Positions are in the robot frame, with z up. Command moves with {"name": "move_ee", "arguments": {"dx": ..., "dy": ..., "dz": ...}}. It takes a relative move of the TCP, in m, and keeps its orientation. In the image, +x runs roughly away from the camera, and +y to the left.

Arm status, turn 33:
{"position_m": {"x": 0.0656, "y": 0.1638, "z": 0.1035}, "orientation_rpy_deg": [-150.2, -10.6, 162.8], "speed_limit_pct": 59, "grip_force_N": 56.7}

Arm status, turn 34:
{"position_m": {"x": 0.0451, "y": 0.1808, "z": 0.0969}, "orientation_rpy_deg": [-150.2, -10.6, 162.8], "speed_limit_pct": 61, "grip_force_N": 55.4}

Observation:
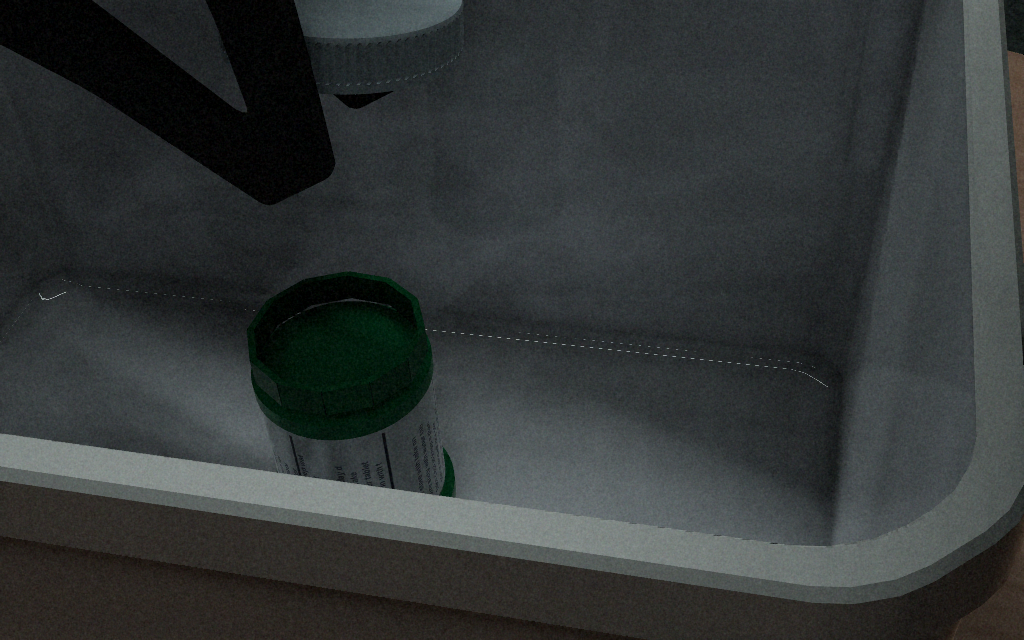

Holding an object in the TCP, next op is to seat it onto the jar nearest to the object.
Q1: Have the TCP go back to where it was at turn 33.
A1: {"name": "move_ee", "arguments": {"dx": 0.0205, "dy": -0.0170, "dz": 0.0066}}
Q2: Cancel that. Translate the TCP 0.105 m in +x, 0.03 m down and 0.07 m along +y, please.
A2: {"name": "move_ee", "arguments": {"dx": 0.1050, "dy": 0.0700, "dz": -0.0300}}
